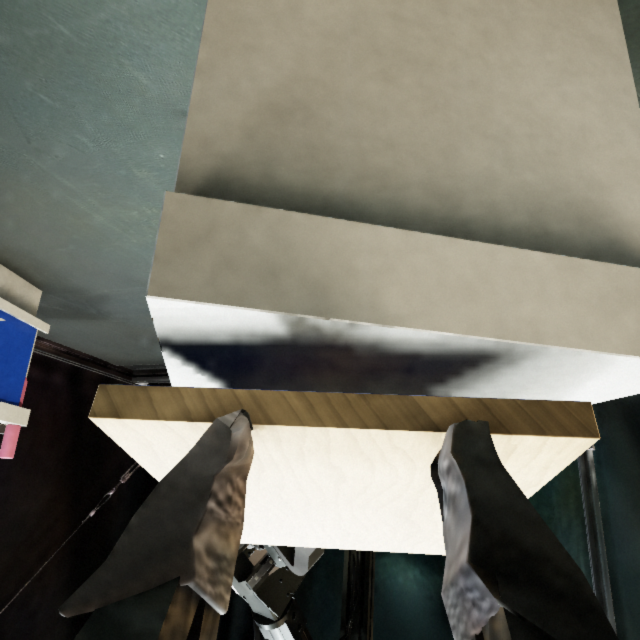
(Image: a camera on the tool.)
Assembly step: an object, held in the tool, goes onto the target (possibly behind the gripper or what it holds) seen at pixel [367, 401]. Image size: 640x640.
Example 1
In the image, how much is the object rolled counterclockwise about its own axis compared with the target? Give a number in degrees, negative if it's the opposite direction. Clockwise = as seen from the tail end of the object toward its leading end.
+16.1
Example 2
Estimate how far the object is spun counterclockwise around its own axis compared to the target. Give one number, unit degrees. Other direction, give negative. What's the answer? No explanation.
+16.1
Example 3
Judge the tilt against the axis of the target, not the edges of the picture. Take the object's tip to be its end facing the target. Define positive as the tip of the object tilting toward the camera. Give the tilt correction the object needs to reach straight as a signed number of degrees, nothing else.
13.8
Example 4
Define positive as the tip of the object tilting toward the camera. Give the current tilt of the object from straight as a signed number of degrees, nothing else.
-13.8
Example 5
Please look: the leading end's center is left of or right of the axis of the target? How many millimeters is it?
7 mm left
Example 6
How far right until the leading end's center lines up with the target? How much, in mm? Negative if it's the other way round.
+7
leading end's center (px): (339, 485)
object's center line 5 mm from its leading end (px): (339, 503)
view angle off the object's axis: 74.8°
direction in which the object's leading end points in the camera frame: [0.06, -0.83, 0.55]
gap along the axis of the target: 25 mm
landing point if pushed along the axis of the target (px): (342, 399)
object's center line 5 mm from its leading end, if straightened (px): (339, 504)
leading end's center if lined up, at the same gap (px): (365, 487)
